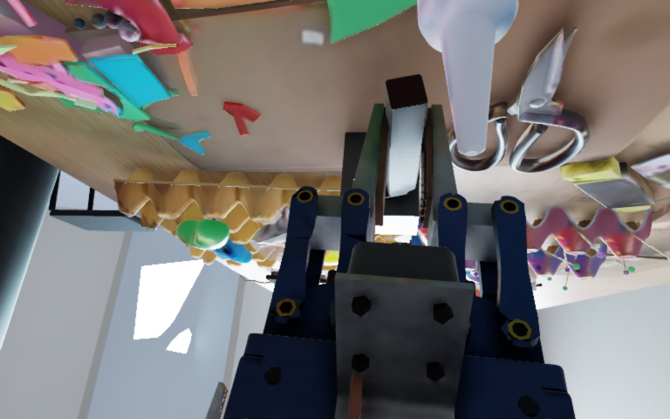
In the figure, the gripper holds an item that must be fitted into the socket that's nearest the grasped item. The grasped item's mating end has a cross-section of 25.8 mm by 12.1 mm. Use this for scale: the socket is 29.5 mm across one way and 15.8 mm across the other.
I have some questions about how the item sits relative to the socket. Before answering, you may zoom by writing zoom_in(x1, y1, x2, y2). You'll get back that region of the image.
zoom_in(340, 100, 470, 230)
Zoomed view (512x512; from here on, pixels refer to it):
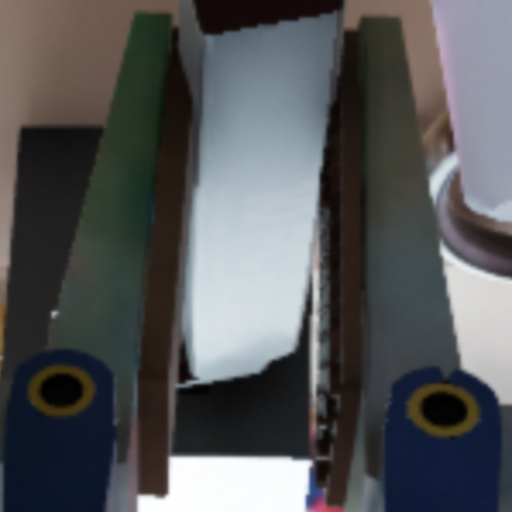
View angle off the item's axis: 16°
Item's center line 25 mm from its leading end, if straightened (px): (214, 289)
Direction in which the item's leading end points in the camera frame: [0.13, 0.23, 0.96]
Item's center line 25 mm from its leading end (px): (218, 305)
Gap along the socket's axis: 3.0 mm
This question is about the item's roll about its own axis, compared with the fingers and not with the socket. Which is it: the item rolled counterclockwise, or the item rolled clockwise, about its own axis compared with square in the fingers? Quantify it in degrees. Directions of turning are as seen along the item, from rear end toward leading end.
15° counterclockwise
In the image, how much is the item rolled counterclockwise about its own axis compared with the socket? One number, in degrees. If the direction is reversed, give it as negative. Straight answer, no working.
13
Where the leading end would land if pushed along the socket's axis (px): (216, 356)
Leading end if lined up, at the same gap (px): (128, 346)
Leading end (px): (216, 349)
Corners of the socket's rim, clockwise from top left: (50, 311), (214, 313), (211, 396), (44, 392)
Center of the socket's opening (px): (129, 353)
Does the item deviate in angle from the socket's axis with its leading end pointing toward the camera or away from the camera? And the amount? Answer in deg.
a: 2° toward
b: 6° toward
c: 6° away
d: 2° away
c
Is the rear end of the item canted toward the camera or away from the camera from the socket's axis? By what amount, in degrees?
6° toward
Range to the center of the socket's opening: 29.0 cm
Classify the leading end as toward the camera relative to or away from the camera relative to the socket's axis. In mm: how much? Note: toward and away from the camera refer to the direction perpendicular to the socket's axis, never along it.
2.2 mm toward
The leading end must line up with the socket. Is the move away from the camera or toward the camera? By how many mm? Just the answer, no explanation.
2.2 mm away
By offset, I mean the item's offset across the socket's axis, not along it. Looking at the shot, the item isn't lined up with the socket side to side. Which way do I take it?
Left
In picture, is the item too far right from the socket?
Yes
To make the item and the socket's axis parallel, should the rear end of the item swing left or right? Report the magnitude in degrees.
1° left
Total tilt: 6°
